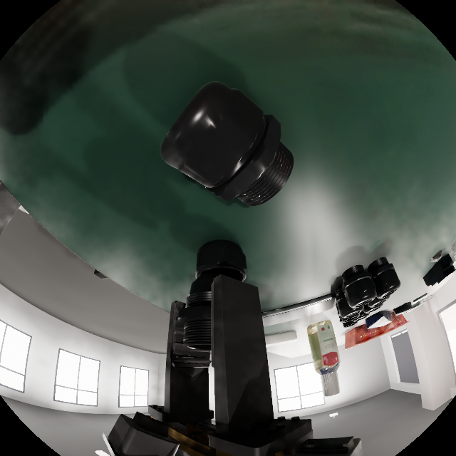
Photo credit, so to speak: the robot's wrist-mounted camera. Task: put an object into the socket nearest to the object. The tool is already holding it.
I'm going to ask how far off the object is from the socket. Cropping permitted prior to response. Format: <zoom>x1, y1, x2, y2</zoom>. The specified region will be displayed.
<zoom>100, 230, 250, 380</zoom>
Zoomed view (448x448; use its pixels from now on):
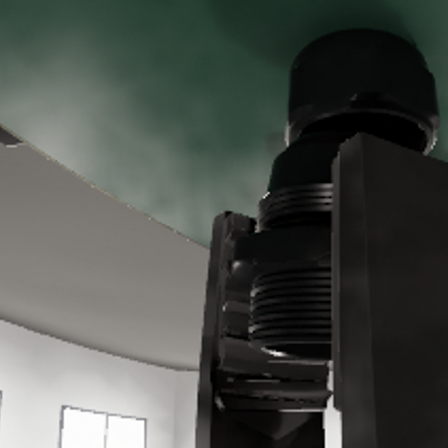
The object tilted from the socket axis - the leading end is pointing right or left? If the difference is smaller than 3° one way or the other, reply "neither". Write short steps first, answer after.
Leading end at (333, 152)
30 mm back along its center line: (331, 279)
If it were straight, that would be at (335, 279)
The difference has a component of 3.6 px left
At about 4.88 px/mm, that's 3.6 / 4.88 = 0.7 mm
Its rear end leans asin(0.7 / 30) = 1° that way, so its leading end points right
=> neither
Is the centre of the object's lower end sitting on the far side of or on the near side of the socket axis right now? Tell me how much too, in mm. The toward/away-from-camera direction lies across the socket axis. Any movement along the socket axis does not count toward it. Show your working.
Leading end at (333, 152), socket at (361, 145)
Gap along the axis ≈ 8.3 mm
Pushed straight in, it lands at (333, 120)
Its miss has a component of 25.4 px to the near side
Scale that way ≈ 1.94 px/mm
Offset = 25.4 / 1.94 = 13.1 mm
=> near side, 13.1 mm
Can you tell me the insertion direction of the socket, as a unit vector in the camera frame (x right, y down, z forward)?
[-0.05, -0.74, 0.67]
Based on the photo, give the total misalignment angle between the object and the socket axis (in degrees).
1°
